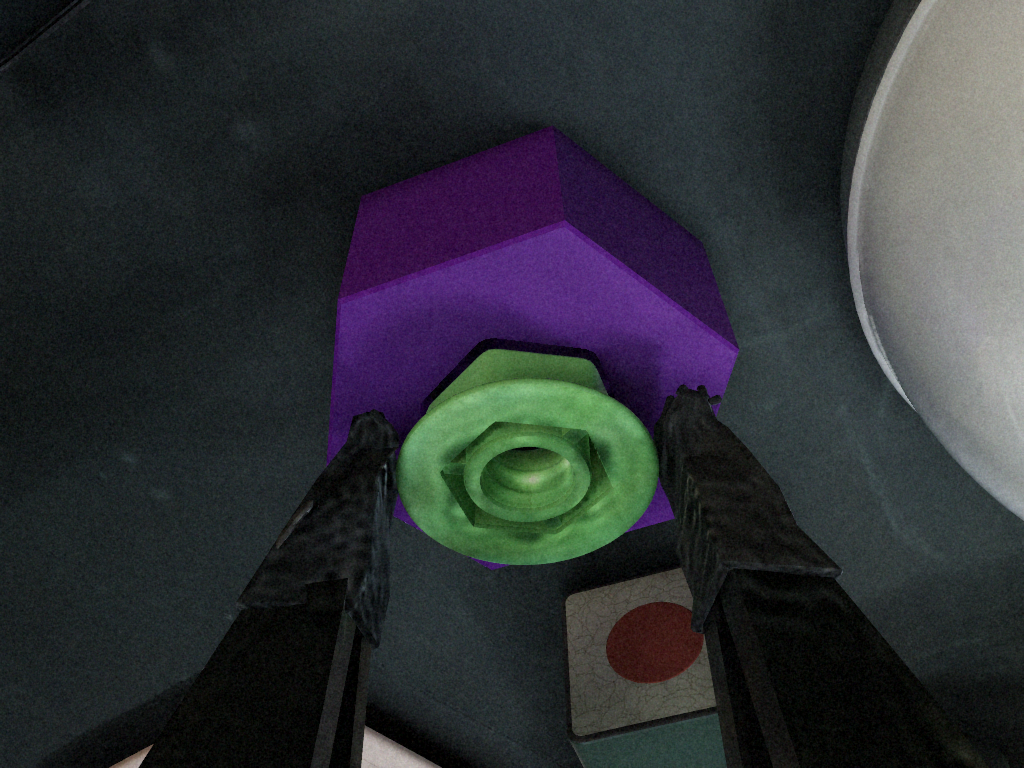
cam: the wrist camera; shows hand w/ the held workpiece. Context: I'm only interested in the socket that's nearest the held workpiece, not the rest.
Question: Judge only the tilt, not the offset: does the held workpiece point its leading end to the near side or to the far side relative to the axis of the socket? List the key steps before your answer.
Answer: If it were straight, the held workpiece would be seen about 38° from end-on
It's seen about 43° from end-on
Its tail end leans 43 - 38 = 5° to the far side, so its leading end points to the near side
So: near side
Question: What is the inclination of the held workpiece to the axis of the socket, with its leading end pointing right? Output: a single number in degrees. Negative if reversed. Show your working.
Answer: Leading end at (524, 416)
10 mm back along its center line: (527, 468)
If it were straight, that would be at (526, 463)
The difference has a component of 0.3 px right
At about 7.54 px/mm, that's 0.3 / 7.54 = 0.0 mm
Its tail end leans asin(0.0 / 10) = 0° that way
So: 0
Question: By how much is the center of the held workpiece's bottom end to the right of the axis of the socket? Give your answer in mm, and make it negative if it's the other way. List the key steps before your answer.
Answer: Leading end at (524, 416), socket at (523, 419)
Gap along the axis ≈ 3.1 mm
Pushed straight in, it lands at (524, 403)
Its miss has a component of 1.2 px right
Scale that way ≈ 6.96 px/mm
Offset = 1.2 / 6.96 = 0.2 mm
So: 0.2
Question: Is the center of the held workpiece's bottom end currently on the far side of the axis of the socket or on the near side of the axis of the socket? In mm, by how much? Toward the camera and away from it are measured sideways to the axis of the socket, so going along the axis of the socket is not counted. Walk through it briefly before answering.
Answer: Leading end at (524, 416), socket at (523, 419)
Gap along the axis ≈ 3.1 mm
Pushed straight in, it lands at (524, 403)
Its miss has a component of 16.3 px to the near side
Scale that way ≈ 5.51 px/mm
Offset = 16.3 / 5.51 = 3.0 mm
So: 3.0 mm to the near side
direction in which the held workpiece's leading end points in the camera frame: [-0.02, -0.66, 0.75]
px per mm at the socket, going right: 6.9
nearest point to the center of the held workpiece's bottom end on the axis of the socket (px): (524, 433)
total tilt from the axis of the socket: 5 deg
